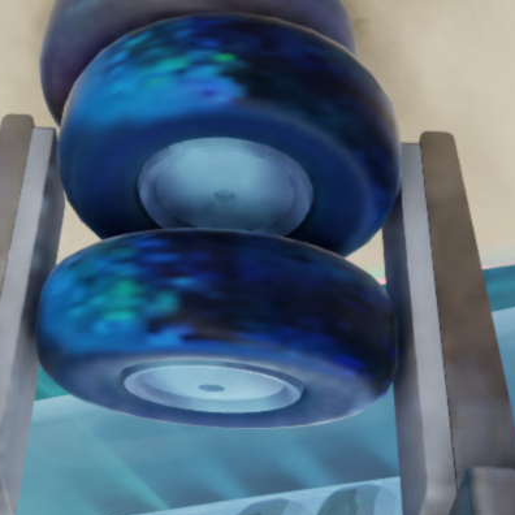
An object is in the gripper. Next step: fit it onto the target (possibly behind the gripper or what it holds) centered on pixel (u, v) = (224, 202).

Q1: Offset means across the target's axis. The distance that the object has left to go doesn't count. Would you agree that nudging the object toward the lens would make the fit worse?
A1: No
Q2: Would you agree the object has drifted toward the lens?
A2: No
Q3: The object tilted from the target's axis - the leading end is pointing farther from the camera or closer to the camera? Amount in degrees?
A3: 14° closer
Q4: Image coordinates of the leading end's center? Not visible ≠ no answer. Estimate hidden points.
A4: (216, 282)
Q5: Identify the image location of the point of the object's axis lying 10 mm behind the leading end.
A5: (213, 359)
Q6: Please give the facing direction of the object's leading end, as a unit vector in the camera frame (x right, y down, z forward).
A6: [0.09, -0.87, 0.48]
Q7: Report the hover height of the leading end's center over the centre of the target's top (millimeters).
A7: 7
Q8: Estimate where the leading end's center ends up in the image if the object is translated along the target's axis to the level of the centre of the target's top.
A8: (219, 237)
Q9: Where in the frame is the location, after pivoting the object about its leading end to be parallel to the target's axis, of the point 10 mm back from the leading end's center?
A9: (212, 351)
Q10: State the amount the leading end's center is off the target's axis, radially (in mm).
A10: 8
